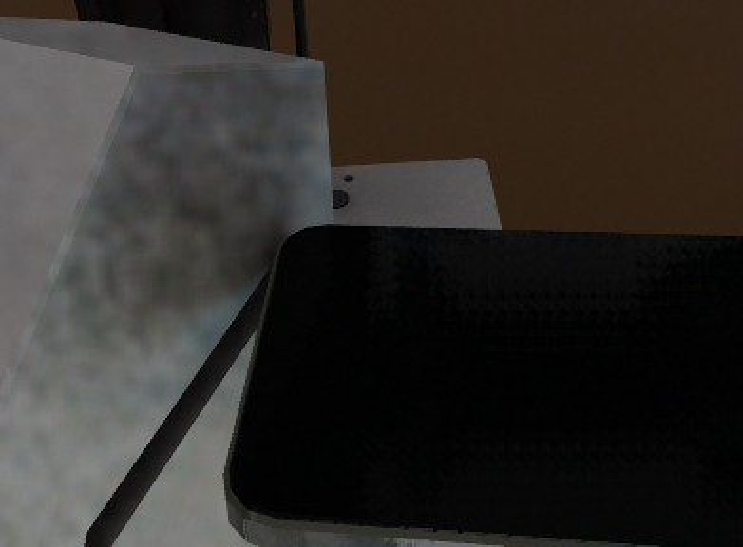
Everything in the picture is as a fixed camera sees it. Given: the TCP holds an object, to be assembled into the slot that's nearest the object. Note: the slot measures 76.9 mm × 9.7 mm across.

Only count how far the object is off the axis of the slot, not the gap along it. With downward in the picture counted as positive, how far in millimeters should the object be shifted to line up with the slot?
+6.8 mm
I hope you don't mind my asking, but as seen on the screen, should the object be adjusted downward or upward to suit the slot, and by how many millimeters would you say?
Downward, 6.8 mm
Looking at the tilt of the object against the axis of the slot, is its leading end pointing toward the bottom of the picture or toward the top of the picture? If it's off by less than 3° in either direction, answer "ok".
Down
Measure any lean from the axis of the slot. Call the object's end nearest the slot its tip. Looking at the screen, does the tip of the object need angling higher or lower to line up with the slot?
Higher
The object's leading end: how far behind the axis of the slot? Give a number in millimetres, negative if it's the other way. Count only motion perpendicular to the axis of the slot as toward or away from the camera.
-8.0
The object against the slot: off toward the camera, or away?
toward the camera
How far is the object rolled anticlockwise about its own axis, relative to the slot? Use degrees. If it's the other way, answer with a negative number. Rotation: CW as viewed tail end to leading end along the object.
-8
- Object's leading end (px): x=253, y=357
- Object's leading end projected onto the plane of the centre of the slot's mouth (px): x=200, y=340
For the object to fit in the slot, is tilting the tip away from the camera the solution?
Yes
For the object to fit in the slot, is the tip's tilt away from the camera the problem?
No
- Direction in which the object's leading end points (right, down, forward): [-0.99, -0.04, 0.16]
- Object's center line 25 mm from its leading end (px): x=400, y=365
